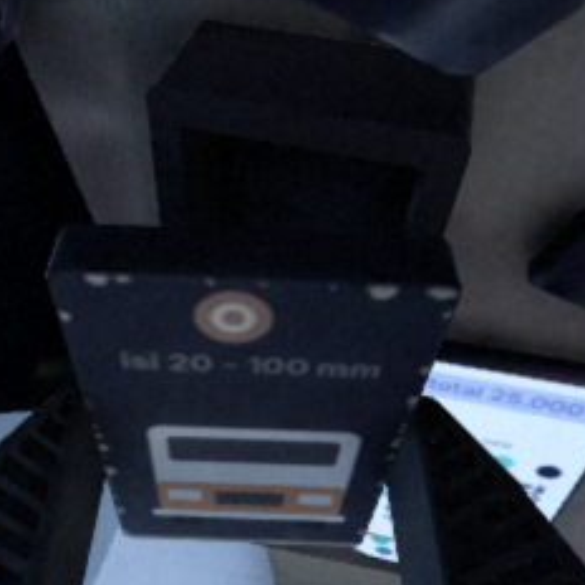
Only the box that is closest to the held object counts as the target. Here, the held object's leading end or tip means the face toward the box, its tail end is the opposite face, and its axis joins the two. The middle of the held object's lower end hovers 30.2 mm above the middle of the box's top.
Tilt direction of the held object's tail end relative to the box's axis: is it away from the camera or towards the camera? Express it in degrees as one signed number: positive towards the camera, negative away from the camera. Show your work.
Leading end at (248, 405)
10 mm back along its center line: (246, 449)
If it were straight, that would be at (234, 448)
The difference has a component of 1.2 px towards the camera
At about 2.43 px/mm, that's 1.2 / 2.43 = 0.5 mm
Its tail end leans asin(0.5 / 10) = 3° that way, so its leading end points away from the camera
So: 3
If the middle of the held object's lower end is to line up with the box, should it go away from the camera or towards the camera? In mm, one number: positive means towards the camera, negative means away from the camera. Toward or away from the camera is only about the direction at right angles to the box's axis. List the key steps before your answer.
Leading end at (248, 405), box at (285, 291)
Gap along the axis ≈ 30.2 mm
Pushed straight on, it lands at (283, 298)
Its miss has a component of 7.3 px away from the camera
Scale that way ≈ 2.84 px/mm
Offset = 7.3 / 2.84 = 2.6 mm
So: 2.6
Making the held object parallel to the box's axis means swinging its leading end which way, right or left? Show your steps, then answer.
Leading end at (248, 405)
10 mm back along its center line: (246, 449)
If it were straight, that would be at (234, 448)
The difference has a component of 12.3 px right
At about 5.2 px/mm, that's 12.3 / 5.2 = 2.4 mm
Its tail end leans asin(2.4 / 10) = 14° that way, so its leading end points left
So: Right
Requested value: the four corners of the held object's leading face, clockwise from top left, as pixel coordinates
(55, 222), (456, 237), (358, 510), (128, 502)
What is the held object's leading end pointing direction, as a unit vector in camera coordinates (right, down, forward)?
[0.03, -0.73, 0.68]
